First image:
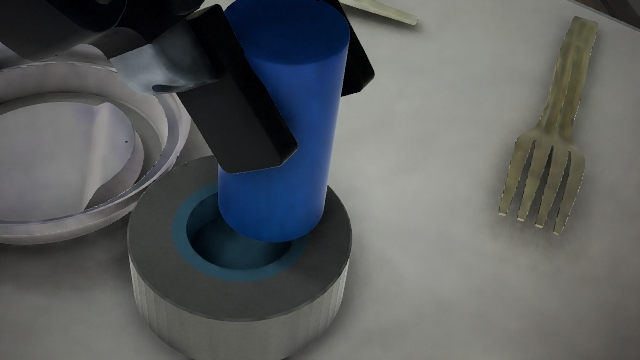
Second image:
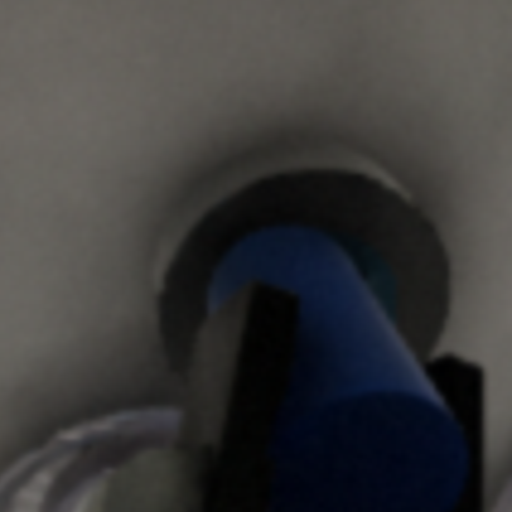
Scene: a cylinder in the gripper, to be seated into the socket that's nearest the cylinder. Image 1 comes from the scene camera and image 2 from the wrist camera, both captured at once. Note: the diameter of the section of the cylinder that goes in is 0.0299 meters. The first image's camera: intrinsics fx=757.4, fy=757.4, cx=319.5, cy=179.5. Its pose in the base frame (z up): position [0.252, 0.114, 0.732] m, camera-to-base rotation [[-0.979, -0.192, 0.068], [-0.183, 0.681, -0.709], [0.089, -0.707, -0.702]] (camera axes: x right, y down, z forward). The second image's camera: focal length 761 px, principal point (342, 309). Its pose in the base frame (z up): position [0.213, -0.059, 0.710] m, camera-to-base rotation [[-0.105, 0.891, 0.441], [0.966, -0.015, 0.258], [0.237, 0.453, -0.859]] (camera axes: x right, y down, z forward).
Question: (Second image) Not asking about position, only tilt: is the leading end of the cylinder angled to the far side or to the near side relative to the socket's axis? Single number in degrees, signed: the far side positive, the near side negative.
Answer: 1
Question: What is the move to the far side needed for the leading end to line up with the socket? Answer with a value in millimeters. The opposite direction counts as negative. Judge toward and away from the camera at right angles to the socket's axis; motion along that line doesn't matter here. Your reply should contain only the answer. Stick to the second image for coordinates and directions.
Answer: 9.0
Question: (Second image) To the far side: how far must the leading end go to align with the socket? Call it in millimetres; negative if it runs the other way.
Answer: 9.0
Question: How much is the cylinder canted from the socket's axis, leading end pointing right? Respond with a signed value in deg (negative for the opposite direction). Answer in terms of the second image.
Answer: -1
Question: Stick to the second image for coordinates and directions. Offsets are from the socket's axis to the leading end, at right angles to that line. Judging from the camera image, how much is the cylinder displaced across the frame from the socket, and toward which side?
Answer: 3.8 mm toward the left
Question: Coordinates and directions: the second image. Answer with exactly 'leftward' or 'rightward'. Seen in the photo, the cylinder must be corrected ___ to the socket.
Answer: rightward
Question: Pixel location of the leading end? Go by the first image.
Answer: (271, 202)
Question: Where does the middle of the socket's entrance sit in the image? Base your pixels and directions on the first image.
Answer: (241, 227)
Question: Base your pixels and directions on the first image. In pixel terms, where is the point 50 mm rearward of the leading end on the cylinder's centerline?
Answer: (284, 58)
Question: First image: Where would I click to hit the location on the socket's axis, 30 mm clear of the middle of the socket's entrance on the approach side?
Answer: (243, 148)
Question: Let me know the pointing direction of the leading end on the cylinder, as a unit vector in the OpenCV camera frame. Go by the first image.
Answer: [-0.11, 0.70, 0.71]
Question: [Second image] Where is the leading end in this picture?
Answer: (283, 295)
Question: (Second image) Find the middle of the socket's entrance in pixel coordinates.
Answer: (311, 314)
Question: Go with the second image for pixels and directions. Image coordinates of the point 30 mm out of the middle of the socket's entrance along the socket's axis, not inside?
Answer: (346, 392)
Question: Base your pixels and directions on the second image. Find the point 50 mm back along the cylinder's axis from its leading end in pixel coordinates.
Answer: (346, 442)
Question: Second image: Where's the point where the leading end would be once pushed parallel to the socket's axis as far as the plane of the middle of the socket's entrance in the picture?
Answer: (280, 285)
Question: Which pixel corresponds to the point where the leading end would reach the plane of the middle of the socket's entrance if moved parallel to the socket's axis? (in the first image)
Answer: (270, 213)
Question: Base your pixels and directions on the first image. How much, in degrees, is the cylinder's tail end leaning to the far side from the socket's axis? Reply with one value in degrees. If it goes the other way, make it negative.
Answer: -1
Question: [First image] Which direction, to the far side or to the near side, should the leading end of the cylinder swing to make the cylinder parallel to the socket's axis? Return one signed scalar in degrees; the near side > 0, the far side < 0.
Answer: 1
